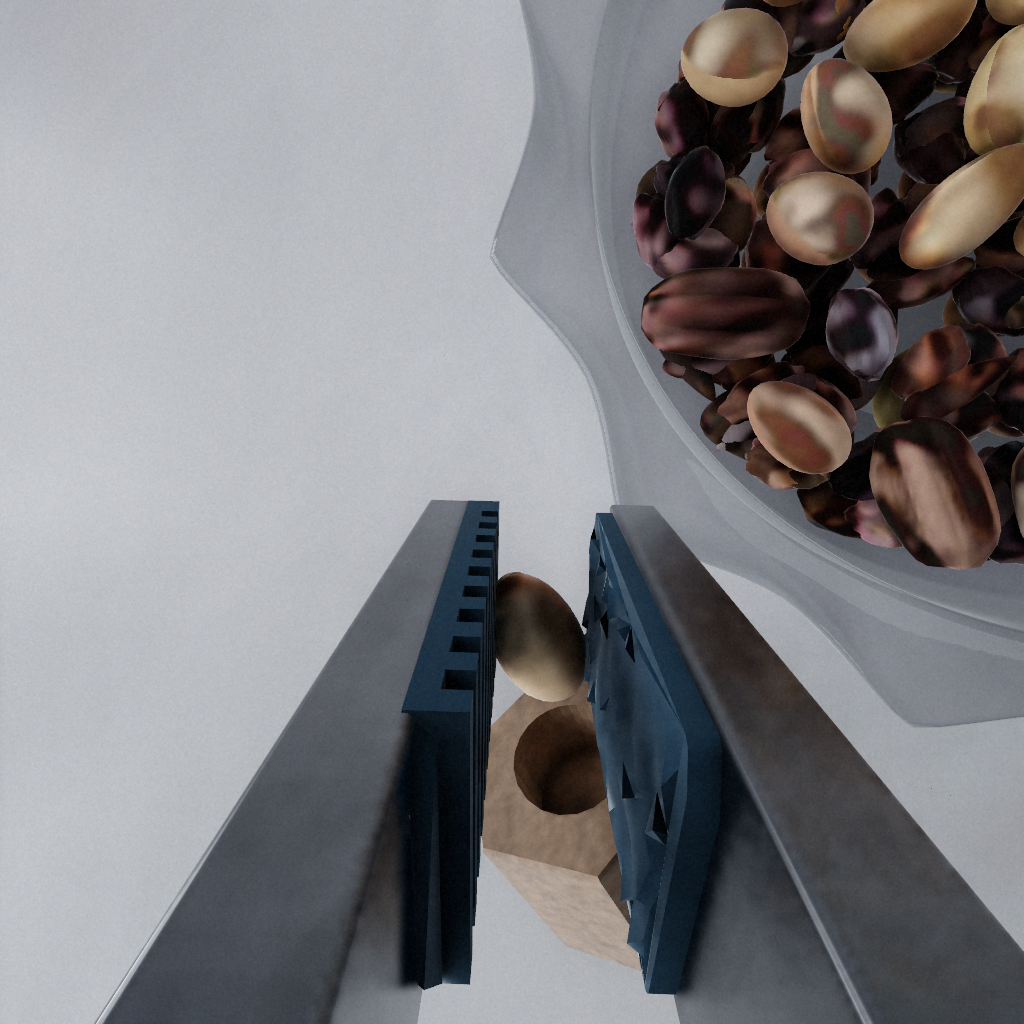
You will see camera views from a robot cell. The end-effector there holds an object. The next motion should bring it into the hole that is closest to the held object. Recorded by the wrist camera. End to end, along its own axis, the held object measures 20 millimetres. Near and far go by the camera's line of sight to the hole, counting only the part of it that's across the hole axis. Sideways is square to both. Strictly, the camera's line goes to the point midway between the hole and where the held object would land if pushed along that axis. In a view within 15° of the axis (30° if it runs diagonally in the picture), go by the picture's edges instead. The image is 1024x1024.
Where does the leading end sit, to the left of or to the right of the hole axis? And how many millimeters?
right, 4.0 mm
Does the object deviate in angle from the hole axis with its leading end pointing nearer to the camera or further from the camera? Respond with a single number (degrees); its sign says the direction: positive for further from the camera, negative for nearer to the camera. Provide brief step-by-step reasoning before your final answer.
If it were straight, the object would be seen about 42° from end-on
It's seen about 49° from end-on
Its tail end leans 49 - 42 = 7° further from the camera, so its leading end points nearer to the camera
So: -7
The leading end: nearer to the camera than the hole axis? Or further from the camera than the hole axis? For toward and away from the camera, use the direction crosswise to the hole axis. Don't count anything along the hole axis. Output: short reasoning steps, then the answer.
Leading end at (560, 690), hole at (566, 755)
Gap along the axis ≈ 10.3 mm
Pushed straight in, it lands at (583, 731)
Its miss has a component of 11.1 px further from the camera
Scale that way ≈ 5.77 px/mm
Offset = 11.1 / 5.77 = 1.9 mm
So: further
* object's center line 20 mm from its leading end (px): (509, 578)
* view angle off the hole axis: 36 deg
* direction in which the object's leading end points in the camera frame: [0.37, 0.85, 0.37]
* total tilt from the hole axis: 8 deg
